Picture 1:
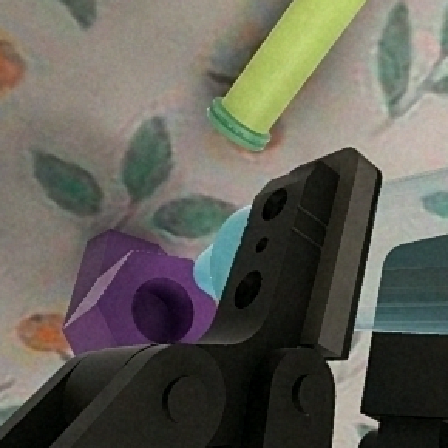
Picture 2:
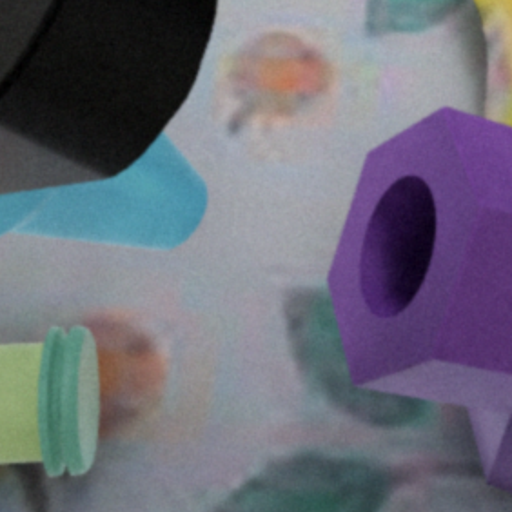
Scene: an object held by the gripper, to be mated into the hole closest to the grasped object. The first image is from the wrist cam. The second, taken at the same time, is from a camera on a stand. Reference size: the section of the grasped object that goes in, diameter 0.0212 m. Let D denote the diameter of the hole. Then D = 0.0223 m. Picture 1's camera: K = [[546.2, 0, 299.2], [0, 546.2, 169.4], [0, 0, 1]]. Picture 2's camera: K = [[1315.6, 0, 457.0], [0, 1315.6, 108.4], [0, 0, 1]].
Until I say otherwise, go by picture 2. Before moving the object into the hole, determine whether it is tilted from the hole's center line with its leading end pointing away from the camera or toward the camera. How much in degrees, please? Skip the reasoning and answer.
Away, 9°
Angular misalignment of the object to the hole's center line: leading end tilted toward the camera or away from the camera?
Away
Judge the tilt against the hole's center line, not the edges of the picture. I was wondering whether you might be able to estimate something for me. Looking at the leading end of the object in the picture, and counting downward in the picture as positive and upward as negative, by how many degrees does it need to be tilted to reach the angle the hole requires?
-13°
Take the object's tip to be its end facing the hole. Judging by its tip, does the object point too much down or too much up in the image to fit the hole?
down
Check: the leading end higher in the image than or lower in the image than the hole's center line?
Lower
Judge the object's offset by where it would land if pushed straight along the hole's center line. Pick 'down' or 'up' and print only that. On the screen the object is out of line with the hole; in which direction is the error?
down
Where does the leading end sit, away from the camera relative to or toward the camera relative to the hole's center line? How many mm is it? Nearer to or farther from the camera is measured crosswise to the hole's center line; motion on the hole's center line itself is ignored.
Toward, 2 mm
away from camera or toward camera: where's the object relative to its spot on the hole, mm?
toward camera, 2 mm
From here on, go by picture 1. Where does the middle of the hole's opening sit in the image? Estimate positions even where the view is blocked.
[163, 309]
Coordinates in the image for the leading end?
[209, 271]
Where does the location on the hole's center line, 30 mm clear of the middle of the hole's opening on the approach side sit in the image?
[210, 281]
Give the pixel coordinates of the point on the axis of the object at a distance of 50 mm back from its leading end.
[330, 260]
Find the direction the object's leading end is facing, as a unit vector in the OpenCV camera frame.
[-0.65, 0.19, 0.73]
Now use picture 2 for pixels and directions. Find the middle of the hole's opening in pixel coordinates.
[396, 246]
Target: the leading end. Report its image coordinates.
[185, 215]
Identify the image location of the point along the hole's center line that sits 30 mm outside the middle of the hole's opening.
[216, 202]
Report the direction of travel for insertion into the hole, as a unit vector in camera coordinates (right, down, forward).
[0.83, 0.26, 0.49]
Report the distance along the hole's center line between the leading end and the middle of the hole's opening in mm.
35 mm
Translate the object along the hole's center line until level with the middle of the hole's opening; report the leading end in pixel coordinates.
[398, 265]
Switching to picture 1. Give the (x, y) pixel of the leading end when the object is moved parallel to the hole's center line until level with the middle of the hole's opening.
[154, 306]
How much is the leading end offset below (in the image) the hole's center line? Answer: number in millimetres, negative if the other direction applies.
-3
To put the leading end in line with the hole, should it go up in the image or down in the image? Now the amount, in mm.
Down, 3 mm
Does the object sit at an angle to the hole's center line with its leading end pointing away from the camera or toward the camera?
Away
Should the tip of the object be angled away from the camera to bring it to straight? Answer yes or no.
no
